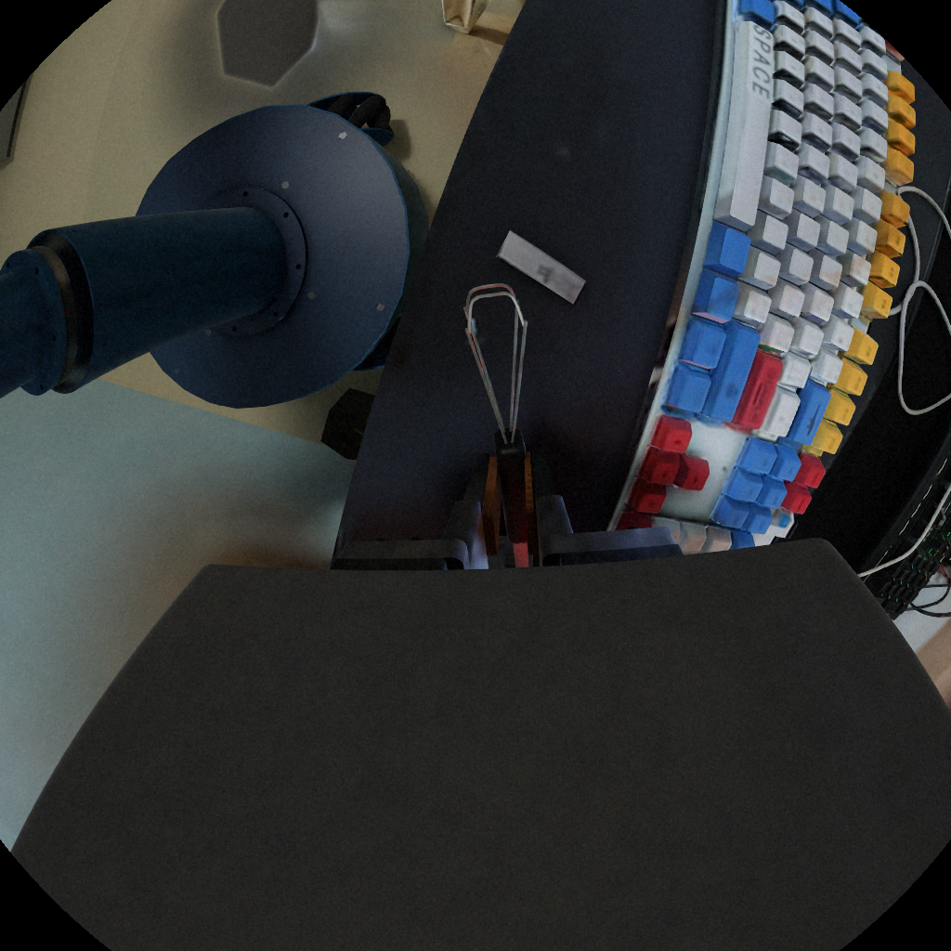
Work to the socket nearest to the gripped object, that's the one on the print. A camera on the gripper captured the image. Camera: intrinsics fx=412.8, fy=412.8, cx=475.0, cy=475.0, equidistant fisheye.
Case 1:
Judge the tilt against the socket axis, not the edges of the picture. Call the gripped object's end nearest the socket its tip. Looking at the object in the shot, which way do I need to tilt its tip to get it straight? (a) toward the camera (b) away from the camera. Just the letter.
a
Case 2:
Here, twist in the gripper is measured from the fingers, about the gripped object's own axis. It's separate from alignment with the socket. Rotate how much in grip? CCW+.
-6°
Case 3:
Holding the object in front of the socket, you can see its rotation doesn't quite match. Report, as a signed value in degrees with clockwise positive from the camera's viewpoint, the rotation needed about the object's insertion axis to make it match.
+5 degrees
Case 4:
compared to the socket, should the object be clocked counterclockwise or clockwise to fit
clockwise
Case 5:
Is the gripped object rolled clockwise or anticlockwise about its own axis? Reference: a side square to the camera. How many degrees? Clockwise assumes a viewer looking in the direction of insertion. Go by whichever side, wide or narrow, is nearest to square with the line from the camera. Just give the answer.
anticlockwise, 2 degrees
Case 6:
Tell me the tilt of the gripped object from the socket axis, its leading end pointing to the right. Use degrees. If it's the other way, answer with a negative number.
12
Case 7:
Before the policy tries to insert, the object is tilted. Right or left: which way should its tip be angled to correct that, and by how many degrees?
Left, 12 degrees
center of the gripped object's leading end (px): (521, 565)
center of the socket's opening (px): (513, 564)
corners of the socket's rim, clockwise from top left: (504, 552), (522, 553), (523, 577), (504, 576)
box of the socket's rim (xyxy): [504, 552, 523, 577]
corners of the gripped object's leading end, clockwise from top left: (514, 556), (526, 555), (529, 573), (516, 575)
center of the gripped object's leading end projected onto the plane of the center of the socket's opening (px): (520, 567)
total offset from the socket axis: 3.7 mm
